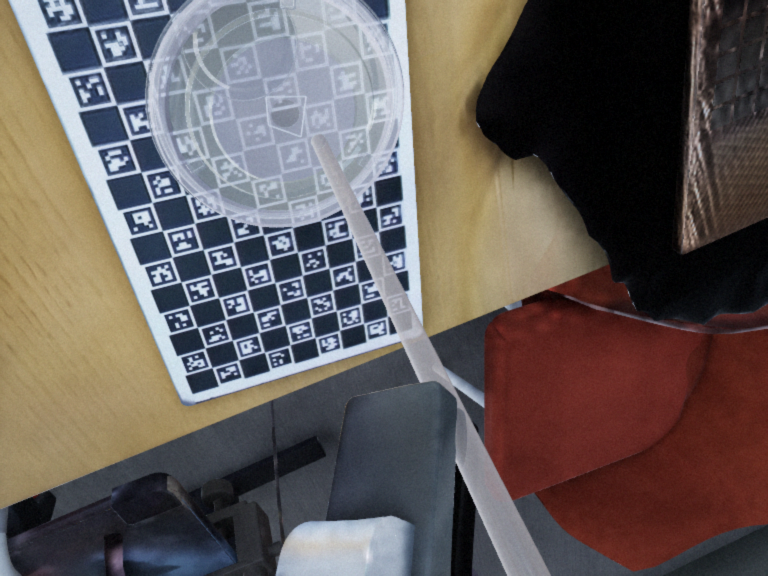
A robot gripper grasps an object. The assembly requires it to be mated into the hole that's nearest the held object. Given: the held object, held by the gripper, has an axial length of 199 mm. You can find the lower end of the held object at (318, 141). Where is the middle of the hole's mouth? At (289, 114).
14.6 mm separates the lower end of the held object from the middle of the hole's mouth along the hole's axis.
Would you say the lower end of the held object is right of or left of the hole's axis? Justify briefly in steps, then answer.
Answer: Leading end at (318, 141), hole at (289, 114)
Gap along the axis ≈ 14.6 mm
Pushed straight in, it lands at (310, 128)
Its miss has a component of 19.7 px right
Scale that way ≈ 2.49 px/mm
Offset = 19.7 / 2.49 = 7.9 mm
Answer: right

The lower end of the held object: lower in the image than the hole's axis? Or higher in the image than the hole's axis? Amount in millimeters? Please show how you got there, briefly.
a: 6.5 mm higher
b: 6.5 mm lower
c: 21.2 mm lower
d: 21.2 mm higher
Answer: Leading end at (318, 141), hole at (289, 114)
Gap along the axis ≈ 14.6 mm
Pushed straight in, it lands at (310, 128)
Its miss has a component of 16.1 px down in the image
Scale that way ≈ 2.48 px/mm
Offset = 16.1 / 2.48 = 6.5 mm
Answer: b

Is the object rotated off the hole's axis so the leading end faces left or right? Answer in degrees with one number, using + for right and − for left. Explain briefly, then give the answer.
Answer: Leading end at (318, 141)
50 mm back along its center line: (346, 199)
If it were straight, that would be at (354, 196)
The difference has a component of 7.9 px left
At about 3.08 px/mm, that's 7.9 / 3.08 = 2.6 mm
Its rear end leans asin(2.6 / 50) = 3° that way, so its leading end points right
Answer: 3

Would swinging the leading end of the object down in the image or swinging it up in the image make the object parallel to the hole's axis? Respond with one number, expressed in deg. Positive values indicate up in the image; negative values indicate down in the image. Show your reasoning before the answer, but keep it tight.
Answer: Leading end at (318, 141)
50 mm back along its center line: (346, 199)
If it were straight, that would be at (354, 196)
The difference has a component of 1.5 px down in the image
At about 2.87 px/mm, that's 1.5 / 2.87 = 0.5 mm
Its rear end leans asin(0.5 / 50) = 1° that way, so its leading end points up in the image
Answer: -1
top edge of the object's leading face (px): (318, 133)
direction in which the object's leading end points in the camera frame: [-0.26, -0.56, 0.78]
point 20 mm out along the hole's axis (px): (299, 131)
